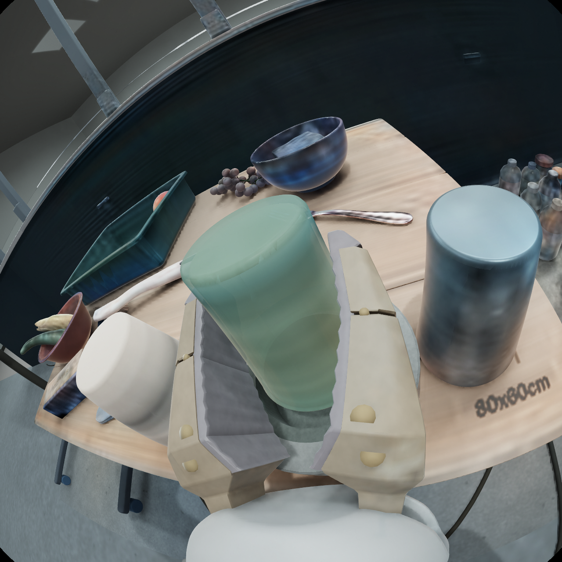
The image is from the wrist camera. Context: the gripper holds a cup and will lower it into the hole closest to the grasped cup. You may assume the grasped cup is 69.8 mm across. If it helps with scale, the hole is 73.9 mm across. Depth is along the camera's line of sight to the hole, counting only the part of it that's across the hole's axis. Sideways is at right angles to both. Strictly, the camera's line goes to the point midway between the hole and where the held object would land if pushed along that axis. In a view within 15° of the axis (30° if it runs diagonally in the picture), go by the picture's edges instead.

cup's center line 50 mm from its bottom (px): [276, 293]

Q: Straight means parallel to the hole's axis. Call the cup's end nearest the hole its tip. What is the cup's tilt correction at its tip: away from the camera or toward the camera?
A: The tip needs 6° away from the camera.
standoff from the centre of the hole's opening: 6 mm
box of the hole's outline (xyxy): [255, 313, 373, 428]
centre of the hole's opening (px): [310, 366]
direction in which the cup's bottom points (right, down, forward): [0.43, 0.72, 0.55]
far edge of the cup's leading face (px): [288, 324]
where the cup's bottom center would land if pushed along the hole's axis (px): [319, 359]
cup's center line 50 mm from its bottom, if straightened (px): [275, 304]
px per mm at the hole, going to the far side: 1.4
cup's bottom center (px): [315, 355]
